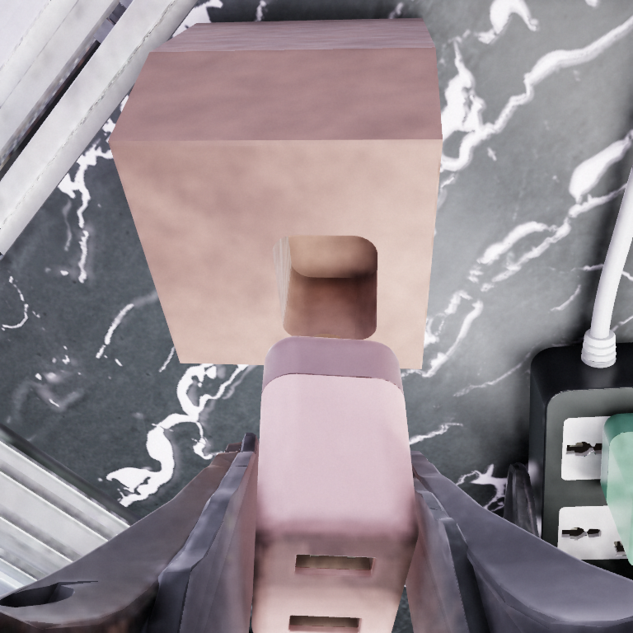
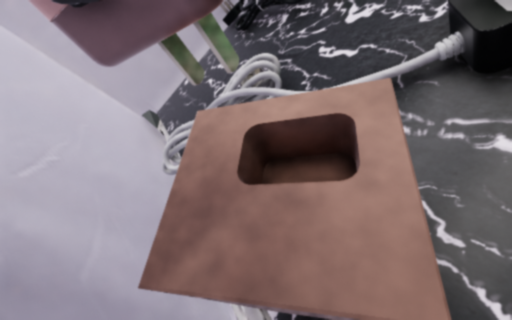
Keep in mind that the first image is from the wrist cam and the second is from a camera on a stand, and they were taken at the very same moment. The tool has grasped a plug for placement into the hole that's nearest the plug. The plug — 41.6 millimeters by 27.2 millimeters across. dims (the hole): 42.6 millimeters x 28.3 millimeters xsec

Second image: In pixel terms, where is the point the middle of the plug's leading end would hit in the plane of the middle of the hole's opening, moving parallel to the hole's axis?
[258, 146]
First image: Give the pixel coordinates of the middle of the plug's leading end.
[324, 356]
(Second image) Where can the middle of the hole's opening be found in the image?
[294, 148]
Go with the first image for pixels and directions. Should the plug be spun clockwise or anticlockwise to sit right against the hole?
anticlockwise
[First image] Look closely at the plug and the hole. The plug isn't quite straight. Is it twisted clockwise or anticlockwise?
clockwise
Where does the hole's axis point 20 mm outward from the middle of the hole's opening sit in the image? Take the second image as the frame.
[280, 110]
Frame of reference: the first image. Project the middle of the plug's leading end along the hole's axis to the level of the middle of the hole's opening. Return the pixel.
[333, 255]
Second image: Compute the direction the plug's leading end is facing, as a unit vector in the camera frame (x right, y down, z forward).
[0.49, 0.58, 0.66]
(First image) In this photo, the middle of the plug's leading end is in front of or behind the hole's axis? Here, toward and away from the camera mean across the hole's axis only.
In front
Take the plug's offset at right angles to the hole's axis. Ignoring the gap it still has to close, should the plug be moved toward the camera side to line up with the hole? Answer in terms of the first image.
No
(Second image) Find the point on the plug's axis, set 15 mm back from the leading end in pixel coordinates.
[179, 23]
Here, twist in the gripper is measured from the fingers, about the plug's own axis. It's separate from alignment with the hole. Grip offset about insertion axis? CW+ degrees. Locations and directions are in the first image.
+7.5°
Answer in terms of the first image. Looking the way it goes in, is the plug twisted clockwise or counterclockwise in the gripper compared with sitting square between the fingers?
It's twisted clockwise in the gripper.
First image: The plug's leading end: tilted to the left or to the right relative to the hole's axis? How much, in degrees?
3.9° left
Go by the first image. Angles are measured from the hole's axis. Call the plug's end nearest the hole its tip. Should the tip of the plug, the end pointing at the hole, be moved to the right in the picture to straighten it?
Yes
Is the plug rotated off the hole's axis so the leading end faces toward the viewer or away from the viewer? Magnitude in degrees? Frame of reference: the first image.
11.0° away
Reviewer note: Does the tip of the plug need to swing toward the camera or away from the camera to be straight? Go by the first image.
The tip needs to swing 11.0° toward the camera.
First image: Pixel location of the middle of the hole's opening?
[327, 291]
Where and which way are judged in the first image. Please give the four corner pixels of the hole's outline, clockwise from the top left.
[270, 234], [377, 235], [376, 340], [284, 339]
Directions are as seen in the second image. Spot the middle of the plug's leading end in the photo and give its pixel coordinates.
[217, 75]
